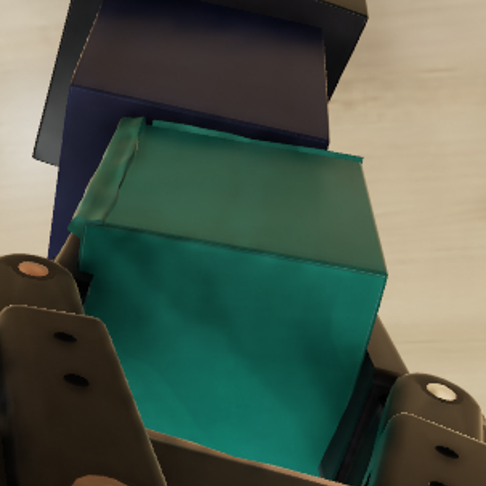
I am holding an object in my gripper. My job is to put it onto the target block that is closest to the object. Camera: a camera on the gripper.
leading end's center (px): (221, 241)
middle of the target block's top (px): (175, 218)
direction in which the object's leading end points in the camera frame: [0.09, -0.45, 0.89]
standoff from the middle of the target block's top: 5.3 mm
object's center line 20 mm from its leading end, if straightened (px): (214, 309)
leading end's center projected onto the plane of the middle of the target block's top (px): (223, 225)
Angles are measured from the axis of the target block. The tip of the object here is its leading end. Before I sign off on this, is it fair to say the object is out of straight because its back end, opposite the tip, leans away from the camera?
No
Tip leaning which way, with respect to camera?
Away from the camera.
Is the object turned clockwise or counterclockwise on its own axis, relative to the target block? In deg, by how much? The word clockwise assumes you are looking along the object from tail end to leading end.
3 deg counterclockwise
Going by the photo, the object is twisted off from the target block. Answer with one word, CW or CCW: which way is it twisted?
CCW
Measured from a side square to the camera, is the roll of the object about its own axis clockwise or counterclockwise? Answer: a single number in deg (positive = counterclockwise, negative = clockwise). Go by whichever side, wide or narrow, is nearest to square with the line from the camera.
-4
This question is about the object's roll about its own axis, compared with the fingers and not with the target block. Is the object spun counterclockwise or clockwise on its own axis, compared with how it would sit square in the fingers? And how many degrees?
7 deg counterclockwise
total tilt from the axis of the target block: 12 deg
